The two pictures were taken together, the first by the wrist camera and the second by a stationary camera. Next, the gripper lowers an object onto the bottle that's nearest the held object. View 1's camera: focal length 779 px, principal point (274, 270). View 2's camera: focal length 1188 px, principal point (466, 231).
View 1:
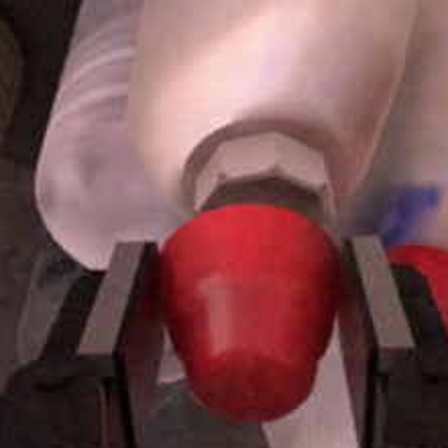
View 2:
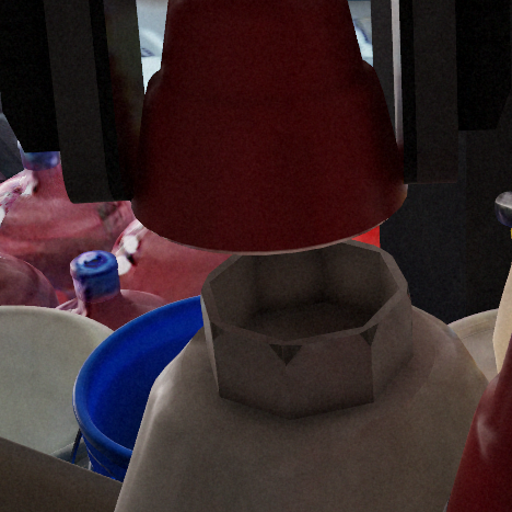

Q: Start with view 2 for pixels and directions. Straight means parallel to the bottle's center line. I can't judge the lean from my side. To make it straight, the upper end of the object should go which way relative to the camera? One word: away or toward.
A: toward

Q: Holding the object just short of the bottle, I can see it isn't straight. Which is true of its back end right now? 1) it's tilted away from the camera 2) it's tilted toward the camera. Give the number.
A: 1

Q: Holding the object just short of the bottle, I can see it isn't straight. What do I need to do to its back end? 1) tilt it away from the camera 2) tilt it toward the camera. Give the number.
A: 2

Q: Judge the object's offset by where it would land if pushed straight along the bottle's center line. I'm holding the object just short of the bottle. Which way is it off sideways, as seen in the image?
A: Left.

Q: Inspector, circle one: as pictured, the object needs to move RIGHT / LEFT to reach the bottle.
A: Right

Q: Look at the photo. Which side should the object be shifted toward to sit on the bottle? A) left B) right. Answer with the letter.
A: B
